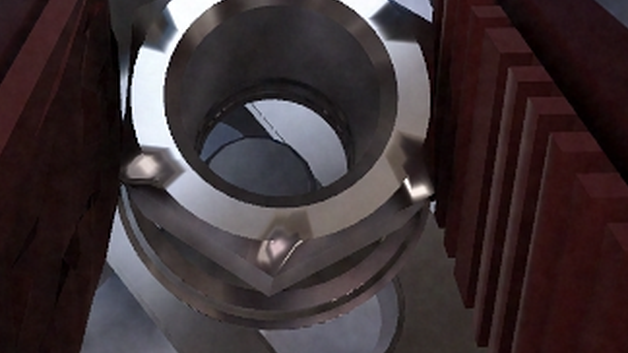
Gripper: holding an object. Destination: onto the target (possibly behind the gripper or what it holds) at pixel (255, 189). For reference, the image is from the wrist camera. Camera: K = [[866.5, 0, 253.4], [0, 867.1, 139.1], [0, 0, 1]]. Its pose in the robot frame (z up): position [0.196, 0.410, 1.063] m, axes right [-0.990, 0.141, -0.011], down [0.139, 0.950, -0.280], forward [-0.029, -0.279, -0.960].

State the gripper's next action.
Move the object 1.9 mm to the left. Then push it straight on.

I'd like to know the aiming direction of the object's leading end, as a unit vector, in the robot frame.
[0.01, -0.02, -1.00]

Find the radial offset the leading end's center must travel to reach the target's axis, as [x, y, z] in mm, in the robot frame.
[1.8, -1.2, 0.0]

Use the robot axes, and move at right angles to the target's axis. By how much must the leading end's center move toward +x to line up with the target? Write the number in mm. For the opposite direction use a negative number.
1.8

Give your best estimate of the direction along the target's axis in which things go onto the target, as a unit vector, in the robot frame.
[0.00, 0.00, -1.00]

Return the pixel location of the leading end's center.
(273, 170)

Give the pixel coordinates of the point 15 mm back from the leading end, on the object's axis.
(277, 129)

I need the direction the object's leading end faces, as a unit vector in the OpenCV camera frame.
[0.00, 0.27, 0.96]

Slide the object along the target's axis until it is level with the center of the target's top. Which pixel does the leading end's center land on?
(271, 197)

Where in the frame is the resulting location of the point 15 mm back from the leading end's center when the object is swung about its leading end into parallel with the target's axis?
(274, 127)
